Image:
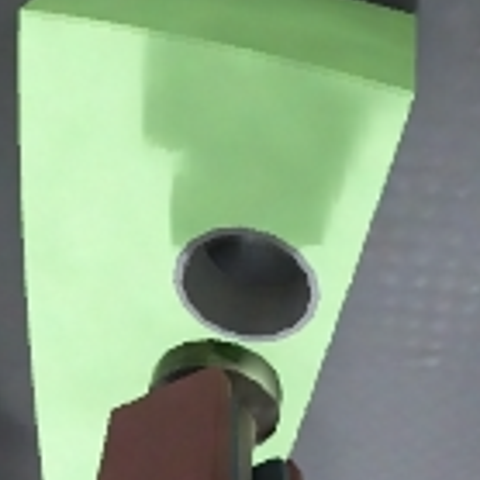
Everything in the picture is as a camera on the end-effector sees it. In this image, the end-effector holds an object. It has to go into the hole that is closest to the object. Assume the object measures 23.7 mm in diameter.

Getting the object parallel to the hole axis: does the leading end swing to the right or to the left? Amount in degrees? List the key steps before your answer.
Leading end at (216, 386)
10 mm back along its center line: (209, 428)
If it were straight, that would be at (204, 428)
The difference has a component of 4.9 px to the right
At about 5.75 px/mm, that's 4.9 / 5.75 = 0.9 mm
Its tail end leans asin(0.9 / 10) = 5° that way, so its leading end points to the left
So: 5° right

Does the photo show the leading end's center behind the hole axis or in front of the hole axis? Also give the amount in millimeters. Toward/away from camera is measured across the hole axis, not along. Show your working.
Leading end at (216, 386), hole at (245, 288)
Gap along the axis ≈ 22.9 mm
Pushed straight in, it lands at (241, 304)
Its miss has a component of 17.0 px away from the viewer
Scale that way ≈ 3.68 px/mm
Offset = 17.0 / 3.68 = 4.6 mm
So: 4.6 mm behind

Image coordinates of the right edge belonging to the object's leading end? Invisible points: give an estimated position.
(280, 401)

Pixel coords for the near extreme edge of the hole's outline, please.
(260, 237)

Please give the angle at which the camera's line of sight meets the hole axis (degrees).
41

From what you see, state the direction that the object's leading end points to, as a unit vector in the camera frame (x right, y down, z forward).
[0.08, -0.74, 0.67]
